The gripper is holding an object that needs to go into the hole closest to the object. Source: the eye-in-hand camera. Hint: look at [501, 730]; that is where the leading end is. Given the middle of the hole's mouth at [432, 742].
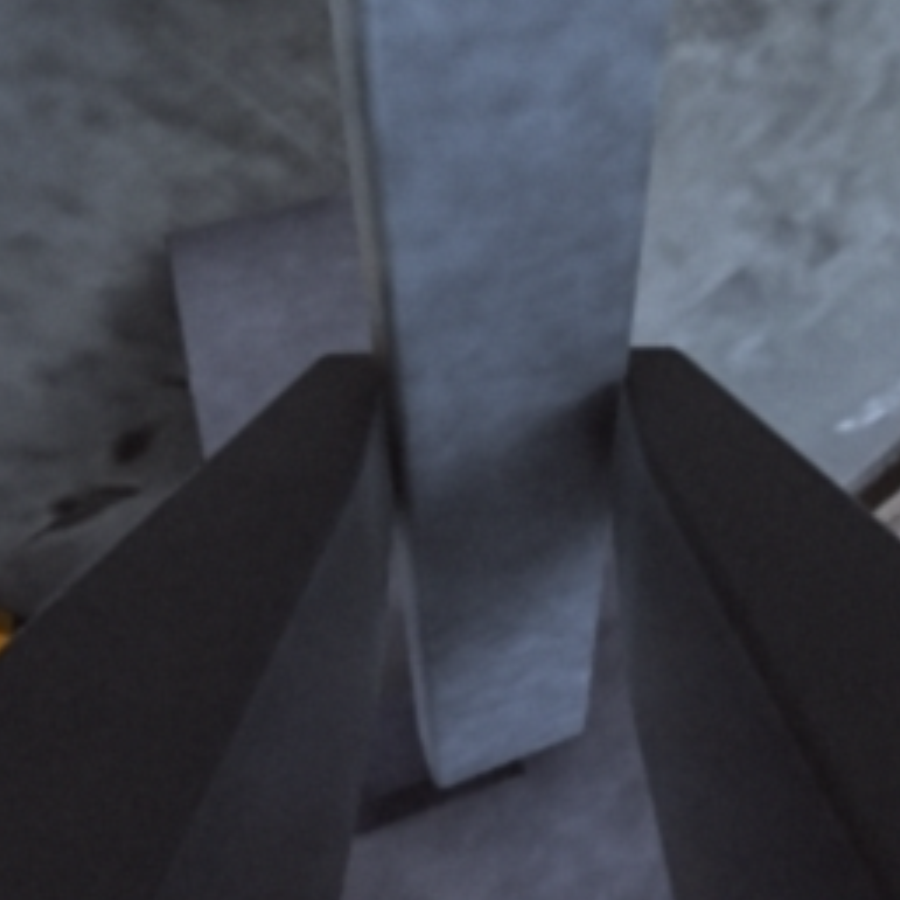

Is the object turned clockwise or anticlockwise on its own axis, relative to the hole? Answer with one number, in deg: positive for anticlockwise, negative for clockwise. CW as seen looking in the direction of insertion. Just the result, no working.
1
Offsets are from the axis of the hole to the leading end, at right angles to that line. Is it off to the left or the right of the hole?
right
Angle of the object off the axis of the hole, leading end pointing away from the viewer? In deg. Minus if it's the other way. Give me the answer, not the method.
1
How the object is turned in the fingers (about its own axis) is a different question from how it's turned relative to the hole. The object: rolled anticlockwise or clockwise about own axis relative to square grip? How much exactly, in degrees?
anticlockwise, 19 degrees
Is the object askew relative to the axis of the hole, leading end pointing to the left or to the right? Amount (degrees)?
left, 1 degree
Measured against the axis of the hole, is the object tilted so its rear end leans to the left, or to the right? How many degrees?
right, 1 degree
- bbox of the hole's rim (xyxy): [318, 652, 549, 841]
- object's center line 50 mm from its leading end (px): [501, 413]
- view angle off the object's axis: 20 degrees
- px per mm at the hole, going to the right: 11.3
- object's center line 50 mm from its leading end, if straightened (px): [478, 405]
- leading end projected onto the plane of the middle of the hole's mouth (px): [502, 739]
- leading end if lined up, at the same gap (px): [430, 732]
